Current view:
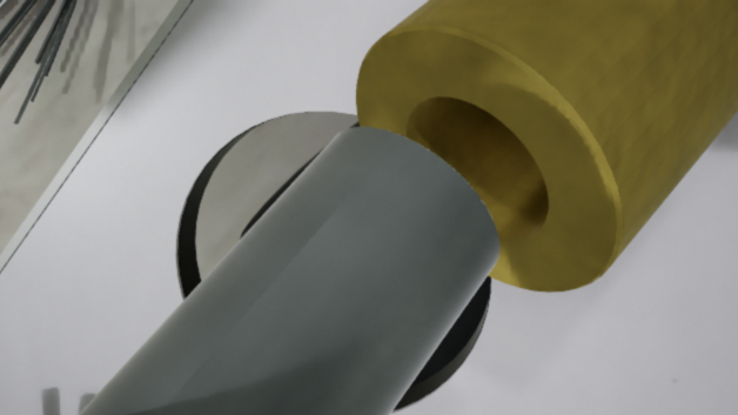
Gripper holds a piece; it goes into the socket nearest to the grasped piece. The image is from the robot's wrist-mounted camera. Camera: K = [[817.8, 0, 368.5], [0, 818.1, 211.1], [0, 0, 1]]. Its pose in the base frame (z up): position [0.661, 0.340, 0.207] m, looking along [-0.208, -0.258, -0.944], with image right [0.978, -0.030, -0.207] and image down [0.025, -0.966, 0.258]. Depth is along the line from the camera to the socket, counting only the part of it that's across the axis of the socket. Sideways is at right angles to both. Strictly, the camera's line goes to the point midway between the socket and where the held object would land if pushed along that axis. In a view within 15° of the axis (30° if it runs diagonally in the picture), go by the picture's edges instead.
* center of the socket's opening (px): (473, 171)
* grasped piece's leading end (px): (411, 204)
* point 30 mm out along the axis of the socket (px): (311, 328)
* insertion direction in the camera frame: [0.65, -0.60, 0.46]
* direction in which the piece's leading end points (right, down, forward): [0.57, -0.68, 0.46]
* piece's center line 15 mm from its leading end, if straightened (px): (312, 297)
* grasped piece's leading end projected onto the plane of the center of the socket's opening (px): (505, 115)
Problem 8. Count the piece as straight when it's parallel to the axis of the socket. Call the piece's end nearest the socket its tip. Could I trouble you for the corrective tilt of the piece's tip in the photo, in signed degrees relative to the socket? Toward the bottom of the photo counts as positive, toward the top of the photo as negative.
+7°
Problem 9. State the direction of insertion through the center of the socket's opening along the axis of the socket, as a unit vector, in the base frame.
[0.53, 0.44, -0.73]
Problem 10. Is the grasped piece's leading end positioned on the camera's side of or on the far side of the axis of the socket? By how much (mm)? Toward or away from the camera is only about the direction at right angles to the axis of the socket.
12.2 mm to the camera's side
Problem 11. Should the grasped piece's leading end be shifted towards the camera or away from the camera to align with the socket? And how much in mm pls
12.2 mm away
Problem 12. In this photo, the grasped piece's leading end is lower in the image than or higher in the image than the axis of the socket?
higher
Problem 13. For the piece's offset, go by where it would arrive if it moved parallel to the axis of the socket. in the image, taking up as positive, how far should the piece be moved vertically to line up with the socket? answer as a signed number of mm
-2.2 mm
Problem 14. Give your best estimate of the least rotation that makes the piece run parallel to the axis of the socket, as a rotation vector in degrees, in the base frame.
[-3, -3, -5]
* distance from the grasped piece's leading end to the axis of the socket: 12.4 mm
